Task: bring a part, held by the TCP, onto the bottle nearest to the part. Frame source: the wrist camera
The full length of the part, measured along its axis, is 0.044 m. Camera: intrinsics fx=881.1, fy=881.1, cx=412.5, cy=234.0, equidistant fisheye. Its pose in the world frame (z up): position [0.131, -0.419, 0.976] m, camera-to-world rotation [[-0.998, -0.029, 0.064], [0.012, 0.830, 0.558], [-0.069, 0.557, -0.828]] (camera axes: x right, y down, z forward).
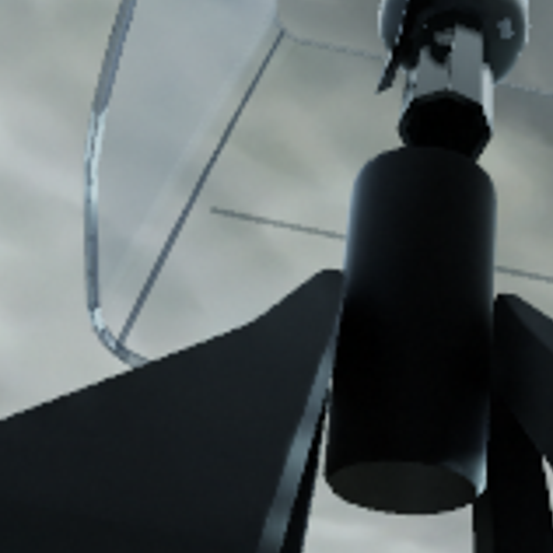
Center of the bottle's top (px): (444, 132)
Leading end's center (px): (424, 195)
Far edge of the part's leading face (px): (419, 239)
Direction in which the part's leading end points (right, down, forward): [0.06, -0.79, 0.61]
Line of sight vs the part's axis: 50°
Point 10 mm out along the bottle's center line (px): (442, 161)
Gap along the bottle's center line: 24.6 mm
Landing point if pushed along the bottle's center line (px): (432, 117)
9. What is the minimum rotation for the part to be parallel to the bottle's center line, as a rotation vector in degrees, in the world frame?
[18, 0, 0]
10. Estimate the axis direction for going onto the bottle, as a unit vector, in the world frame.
[0.00, 0.00, -1.00]
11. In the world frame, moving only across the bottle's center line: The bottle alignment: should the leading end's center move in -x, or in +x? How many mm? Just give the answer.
-x, 2.0 mm
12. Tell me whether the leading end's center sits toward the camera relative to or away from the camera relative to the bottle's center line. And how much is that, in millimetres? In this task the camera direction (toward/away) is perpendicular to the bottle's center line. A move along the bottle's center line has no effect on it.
Toward, 2.4 mm
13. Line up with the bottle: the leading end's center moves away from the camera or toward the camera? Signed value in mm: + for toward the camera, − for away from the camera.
-2.4
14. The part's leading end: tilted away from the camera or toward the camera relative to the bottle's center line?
Toward
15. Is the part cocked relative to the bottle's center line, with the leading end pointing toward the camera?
Yes
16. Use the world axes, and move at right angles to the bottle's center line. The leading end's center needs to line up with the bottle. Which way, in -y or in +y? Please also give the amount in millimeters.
+y, 2.6 mm
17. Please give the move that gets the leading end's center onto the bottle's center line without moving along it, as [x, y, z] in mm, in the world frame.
[-2.0, 2.6, 0.0]
